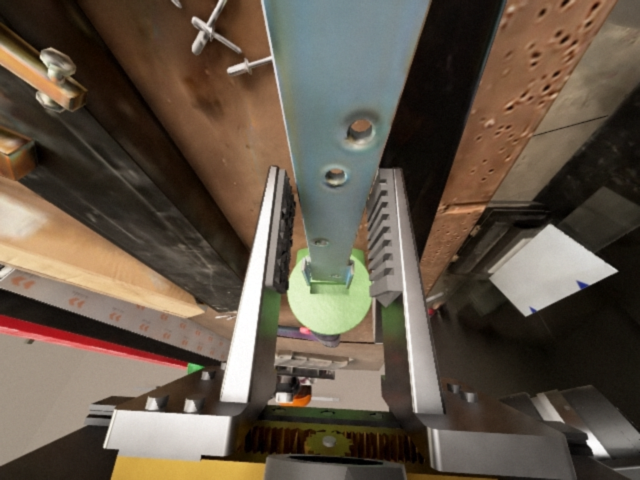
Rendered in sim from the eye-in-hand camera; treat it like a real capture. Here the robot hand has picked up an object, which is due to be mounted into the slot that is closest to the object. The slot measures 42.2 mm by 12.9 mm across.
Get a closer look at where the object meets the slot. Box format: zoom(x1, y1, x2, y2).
zoom(290, 220, 390, 320)
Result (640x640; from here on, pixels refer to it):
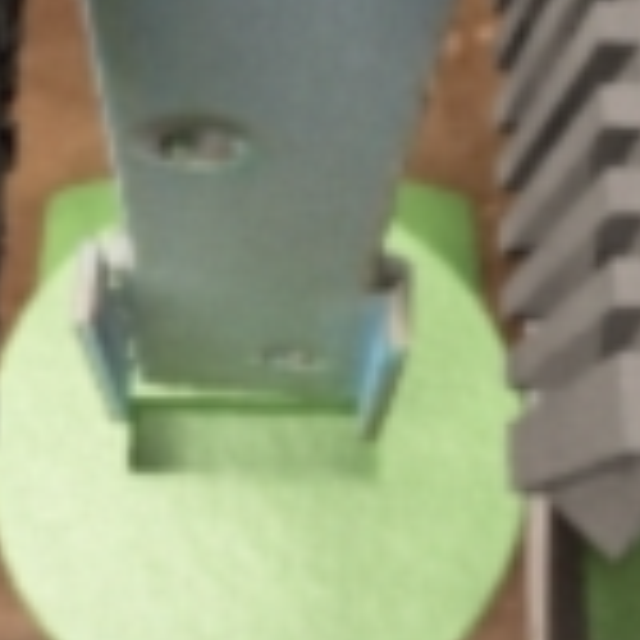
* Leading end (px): (246, 401)
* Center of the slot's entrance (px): (253, 436)
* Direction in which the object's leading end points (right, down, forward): [0.03, 0.41, 0.91]
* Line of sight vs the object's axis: 13 degrees

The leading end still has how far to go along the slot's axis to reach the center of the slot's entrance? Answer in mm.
Unclear from nearly end-on: roughly 10 to 35 mm. A look from the side would help.
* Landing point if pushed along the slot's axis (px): (249, 435)
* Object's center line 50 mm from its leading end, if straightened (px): (239, 319)
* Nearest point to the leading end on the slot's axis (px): (250, 401)

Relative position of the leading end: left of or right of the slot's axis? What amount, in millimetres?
Left, 0.6 mm

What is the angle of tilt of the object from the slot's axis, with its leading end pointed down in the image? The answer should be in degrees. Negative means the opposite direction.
2

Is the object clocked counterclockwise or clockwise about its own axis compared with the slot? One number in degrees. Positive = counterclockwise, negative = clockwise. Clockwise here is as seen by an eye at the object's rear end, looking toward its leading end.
-3

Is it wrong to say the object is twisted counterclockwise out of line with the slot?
Yes
